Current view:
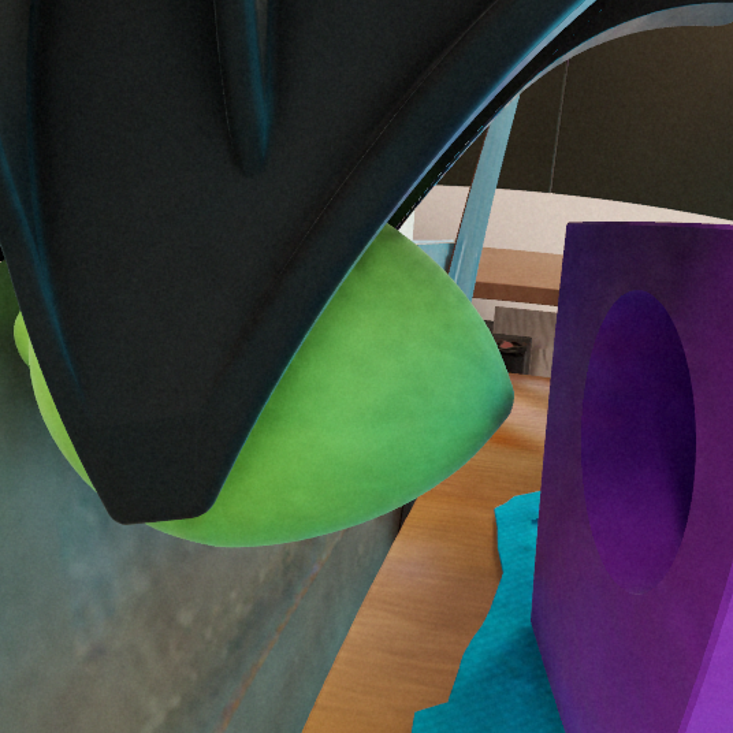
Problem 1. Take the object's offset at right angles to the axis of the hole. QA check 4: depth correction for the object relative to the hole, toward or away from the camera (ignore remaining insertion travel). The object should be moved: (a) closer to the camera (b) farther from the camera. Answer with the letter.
a
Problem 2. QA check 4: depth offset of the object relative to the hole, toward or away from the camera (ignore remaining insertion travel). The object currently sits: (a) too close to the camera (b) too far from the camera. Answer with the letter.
b
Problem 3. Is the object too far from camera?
Yes
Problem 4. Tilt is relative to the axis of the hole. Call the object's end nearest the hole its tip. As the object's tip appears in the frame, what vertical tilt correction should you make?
Tip tilted up
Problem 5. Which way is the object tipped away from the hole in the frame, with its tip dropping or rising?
dropping
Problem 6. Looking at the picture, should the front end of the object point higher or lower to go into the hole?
higher
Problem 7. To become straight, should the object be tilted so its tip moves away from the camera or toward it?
It should be tilted so its tip moves toward the camera.
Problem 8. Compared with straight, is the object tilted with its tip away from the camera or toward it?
It's tilted with its tip away from the camera.
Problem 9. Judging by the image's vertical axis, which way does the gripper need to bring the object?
Down
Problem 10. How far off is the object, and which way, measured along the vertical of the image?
5.2 mm toward the top
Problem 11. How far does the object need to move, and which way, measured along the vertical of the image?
5.2 mm toward the bottom
